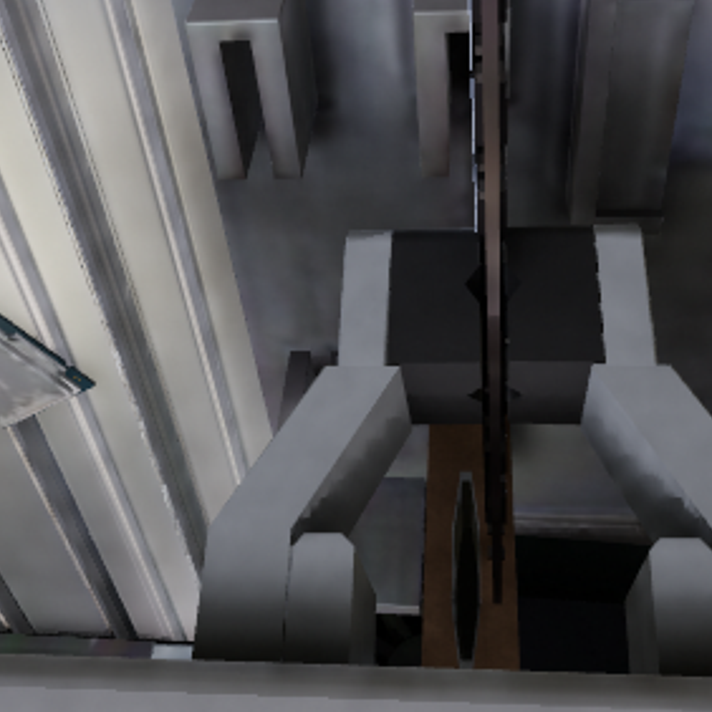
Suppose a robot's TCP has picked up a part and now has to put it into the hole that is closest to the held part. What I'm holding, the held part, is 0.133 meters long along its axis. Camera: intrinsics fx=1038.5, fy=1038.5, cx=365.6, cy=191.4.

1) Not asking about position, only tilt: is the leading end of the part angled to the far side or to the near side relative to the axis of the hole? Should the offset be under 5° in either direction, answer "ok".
ok

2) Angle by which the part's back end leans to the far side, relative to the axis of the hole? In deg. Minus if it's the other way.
-3

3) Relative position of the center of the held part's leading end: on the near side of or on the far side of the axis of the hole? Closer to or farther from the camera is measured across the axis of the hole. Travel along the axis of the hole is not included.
Far side

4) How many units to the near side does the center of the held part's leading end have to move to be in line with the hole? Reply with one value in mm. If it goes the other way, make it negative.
6.5

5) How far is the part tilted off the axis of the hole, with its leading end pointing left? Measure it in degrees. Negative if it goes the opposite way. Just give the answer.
-1
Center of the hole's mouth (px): (466, 564)
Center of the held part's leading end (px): (495, 513)
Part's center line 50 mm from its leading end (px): (492, 325)
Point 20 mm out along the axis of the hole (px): (463, 496)
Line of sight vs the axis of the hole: 28°
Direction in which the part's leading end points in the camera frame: [0.09, 0.70, 0.71]
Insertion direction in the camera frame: [0.08, 0.74, 0.66]
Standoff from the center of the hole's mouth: 4.7 mm
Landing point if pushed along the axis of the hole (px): (495, 528)
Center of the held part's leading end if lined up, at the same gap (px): (465, 549)
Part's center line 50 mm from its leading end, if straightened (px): (496, 307)
